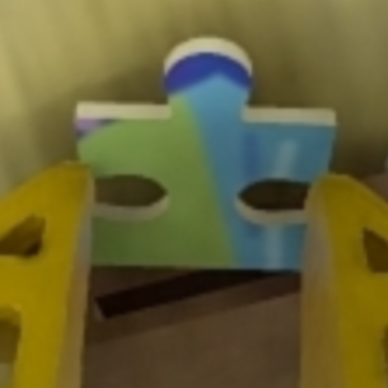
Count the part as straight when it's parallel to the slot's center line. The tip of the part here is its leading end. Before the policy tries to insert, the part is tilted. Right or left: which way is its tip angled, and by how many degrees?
Left, 12 degrees

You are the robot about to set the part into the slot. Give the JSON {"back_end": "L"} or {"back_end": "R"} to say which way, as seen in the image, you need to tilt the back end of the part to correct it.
{"back_end": "L"}

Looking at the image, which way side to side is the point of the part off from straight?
Left

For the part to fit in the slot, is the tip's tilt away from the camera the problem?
Yes

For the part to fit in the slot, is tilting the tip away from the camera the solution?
No

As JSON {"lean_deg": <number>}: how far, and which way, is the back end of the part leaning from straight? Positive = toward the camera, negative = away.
{"lean_deg": 4}

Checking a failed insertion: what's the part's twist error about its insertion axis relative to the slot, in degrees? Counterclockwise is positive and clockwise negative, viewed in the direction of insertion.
-11°
